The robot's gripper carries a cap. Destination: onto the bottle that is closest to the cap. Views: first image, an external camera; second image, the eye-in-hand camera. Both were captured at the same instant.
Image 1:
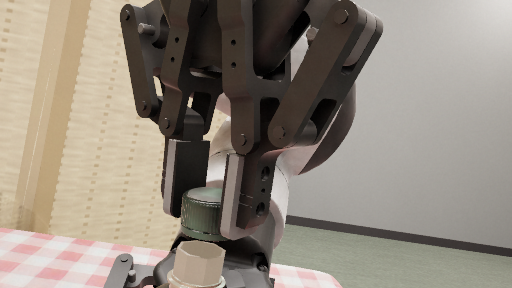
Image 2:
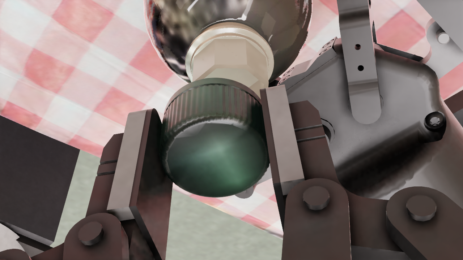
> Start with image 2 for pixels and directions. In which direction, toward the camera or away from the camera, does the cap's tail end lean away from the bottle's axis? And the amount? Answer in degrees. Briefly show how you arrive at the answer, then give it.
If it were straight, the cap would be seen about 42° from end-on
It's seen about 37° from end-on
Its tail end leans 42 - 37 = 5° toward the camera, so its leading end points away from the camera
Answer: toward, 5°

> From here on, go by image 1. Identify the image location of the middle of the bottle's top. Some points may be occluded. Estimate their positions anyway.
(201, 249)

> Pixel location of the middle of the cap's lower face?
(211, 229)

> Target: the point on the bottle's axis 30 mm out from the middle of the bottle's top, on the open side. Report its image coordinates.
(211, 189)

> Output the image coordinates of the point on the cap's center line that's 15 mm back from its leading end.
(213, 199)

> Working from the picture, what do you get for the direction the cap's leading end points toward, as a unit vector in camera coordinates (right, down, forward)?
[-0.10, 0.98, 0.16]

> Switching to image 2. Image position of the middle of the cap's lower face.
(215, 120)

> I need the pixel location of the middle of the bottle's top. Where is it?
(230, 94)

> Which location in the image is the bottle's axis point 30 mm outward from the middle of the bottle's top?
(231, 167)

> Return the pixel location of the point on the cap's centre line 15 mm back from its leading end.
(215, 154)

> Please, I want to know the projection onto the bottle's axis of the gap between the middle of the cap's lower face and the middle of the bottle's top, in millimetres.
11.6 mm

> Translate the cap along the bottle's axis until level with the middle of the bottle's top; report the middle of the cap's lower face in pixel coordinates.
(215, 95)

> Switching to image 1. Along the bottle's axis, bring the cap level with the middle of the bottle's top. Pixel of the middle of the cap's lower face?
(207, 252)
